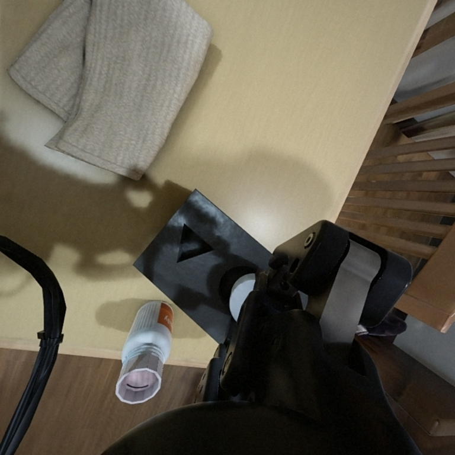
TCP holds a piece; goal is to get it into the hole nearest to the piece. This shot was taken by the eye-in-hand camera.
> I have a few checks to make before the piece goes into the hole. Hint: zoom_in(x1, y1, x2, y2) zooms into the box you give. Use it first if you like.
zoom_in(200, 210, 340, 350)
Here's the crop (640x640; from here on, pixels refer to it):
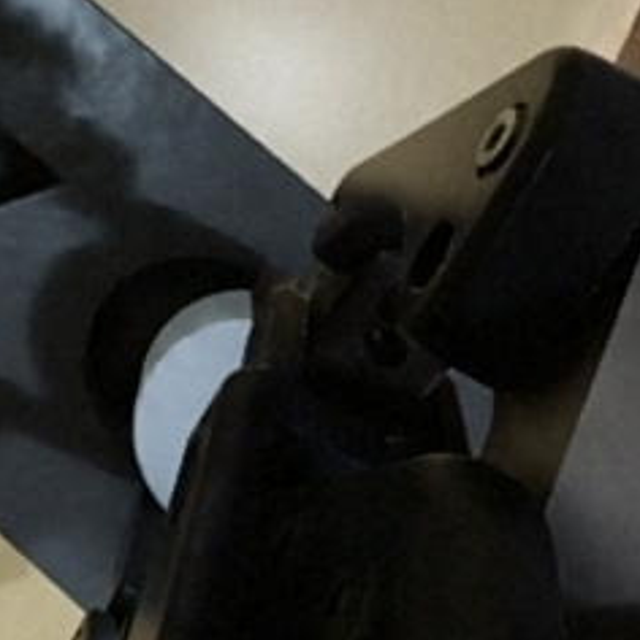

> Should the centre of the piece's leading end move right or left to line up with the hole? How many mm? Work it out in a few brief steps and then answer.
Leading end at (248, 396), hole at (193, 367)
Gap along the axis ≈ 6.7 mm
Pushed straight in, it lands at (245, 383)
Its miss has a component of 50.5 px right
Scale that way ≈ 4.69 px/mm
Offset = 50.5 / 4.69 = 10.8 mm
Answer: Left, 10.8 mm

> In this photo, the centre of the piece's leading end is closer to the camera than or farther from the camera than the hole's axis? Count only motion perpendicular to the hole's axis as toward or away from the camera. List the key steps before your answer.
Leading end at (248, 396), hole at (193, 367)
Gap along the axis ≈ 6.7 mm
Pushed straight in, it lands at (245, 383)
Its miss has a component of 20.5 px farther from the camera
Scale that way ≈ 4.66 px/mm
Offset = 20.5 / 4.66 = 4.4 mm
Answer: Farther
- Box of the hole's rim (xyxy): [83, 256, 306, 477]
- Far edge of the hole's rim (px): (205, 477)
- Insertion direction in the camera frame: [0.08, -0.01, 1.00]
